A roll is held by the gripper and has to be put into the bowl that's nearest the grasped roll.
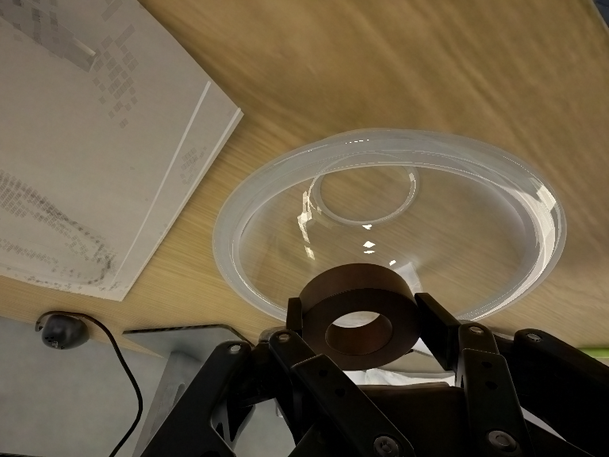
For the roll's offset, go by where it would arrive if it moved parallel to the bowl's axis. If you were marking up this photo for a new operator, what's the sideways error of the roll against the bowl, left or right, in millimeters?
Left, 10 mm
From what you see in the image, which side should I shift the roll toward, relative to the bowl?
The right
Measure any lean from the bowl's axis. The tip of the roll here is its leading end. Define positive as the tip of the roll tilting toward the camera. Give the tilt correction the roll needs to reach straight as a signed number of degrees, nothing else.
15
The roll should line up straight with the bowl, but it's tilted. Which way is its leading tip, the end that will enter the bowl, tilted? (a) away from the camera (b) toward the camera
a
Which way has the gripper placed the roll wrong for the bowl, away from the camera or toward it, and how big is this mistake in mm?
Away from the camera, 11 mm.
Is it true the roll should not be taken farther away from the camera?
Yes
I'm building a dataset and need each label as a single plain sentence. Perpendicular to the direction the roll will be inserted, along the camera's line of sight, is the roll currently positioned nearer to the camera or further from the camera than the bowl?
It is positioned further from the camera.
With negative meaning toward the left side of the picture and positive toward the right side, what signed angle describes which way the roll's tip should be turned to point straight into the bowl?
+9°
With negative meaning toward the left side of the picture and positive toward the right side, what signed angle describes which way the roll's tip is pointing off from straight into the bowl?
-9°
